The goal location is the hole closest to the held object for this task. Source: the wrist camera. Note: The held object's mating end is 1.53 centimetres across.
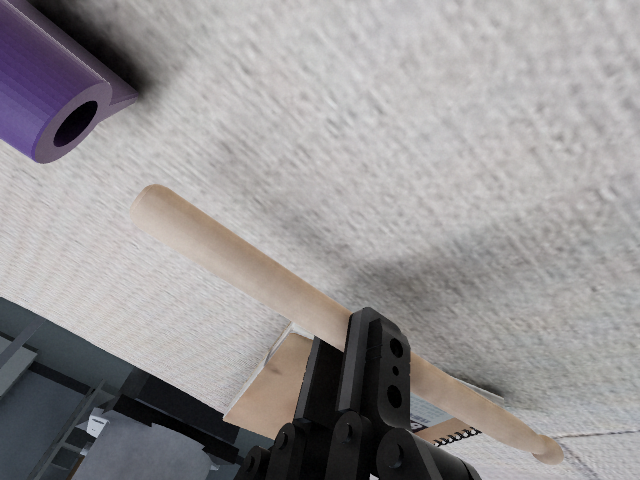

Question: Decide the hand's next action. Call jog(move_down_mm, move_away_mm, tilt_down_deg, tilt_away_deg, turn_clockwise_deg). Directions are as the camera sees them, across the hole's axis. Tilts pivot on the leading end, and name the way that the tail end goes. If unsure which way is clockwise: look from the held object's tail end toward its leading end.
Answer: jog(-6.8, -0.4, 3, 0, 0)

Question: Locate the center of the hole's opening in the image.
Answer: (76, 124)

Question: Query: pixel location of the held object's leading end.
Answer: (138, 197)

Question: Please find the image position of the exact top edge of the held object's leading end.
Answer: (150, 180)

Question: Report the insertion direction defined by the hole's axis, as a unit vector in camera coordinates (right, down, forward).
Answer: [-0.72, -0.59, -0.35]

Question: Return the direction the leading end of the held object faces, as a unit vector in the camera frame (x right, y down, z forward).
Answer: [-0.76, -0.55, -0.35]

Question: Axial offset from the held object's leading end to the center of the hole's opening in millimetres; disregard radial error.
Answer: 24 mm

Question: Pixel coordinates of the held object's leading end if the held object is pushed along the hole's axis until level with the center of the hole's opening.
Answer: (59, 142)

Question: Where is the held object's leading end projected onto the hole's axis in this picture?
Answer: (152, 180)

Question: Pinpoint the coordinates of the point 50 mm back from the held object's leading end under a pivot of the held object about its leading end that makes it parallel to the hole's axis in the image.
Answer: (267, 288)
